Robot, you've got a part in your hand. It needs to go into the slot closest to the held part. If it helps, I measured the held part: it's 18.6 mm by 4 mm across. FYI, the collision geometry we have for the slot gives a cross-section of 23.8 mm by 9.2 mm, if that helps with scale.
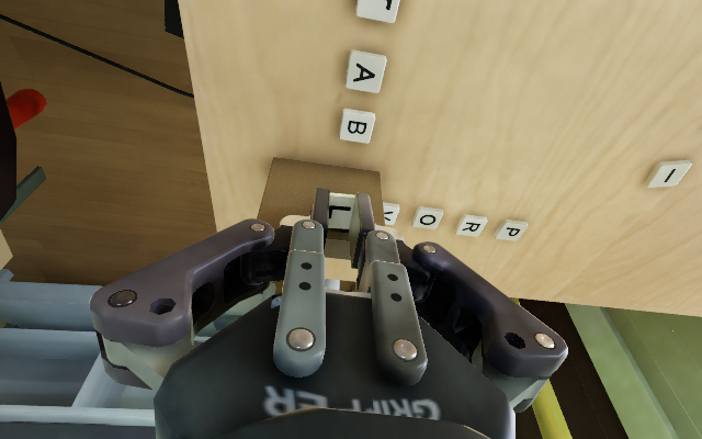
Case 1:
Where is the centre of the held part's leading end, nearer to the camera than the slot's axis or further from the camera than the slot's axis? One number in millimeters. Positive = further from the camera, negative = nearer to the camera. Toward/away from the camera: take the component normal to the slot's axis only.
-4
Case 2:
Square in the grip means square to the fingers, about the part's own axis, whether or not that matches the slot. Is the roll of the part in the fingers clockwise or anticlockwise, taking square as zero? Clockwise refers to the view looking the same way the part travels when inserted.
anticlockwise
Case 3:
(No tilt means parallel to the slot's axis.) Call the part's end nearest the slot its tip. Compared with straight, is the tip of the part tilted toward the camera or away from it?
The tip is tilted 20° toward the camera.
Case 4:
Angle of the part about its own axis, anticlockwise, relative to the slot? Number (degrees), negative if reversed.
+7
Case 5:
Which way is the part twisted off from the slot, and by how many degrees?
Counterclockwise, 7°
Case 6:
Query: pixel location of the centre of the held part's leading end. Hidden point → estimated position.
[335, 227]
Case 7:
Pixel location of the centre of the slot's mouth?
[344, 226]
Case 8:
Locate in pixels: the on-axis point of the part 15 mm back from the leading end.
[340, 201]
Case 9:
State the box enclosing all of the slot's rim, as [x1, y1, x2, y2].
[322, 217, 366, 235]
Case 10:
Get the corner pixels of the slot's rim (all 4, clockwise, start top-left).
[323, 217], [365, 222], [366, 235], [322, 230]
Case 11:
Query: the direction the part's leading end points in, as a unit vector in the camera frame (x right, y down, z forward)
[-0.18, 0.89, 0.42]
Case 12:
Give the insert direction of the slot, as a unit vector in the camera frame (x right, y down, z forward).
[-0.17, 0.69, 0.71]
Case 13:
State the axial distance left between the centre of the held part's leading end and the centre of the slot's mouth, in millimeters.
2 mm
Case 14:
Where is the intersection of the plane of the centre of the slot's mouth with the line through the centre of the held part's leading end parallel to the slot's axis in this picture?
[335, 229]
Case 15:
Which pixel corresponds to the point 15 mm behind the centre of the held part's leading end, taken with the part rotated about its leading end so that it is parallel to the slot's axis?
[339, 207]
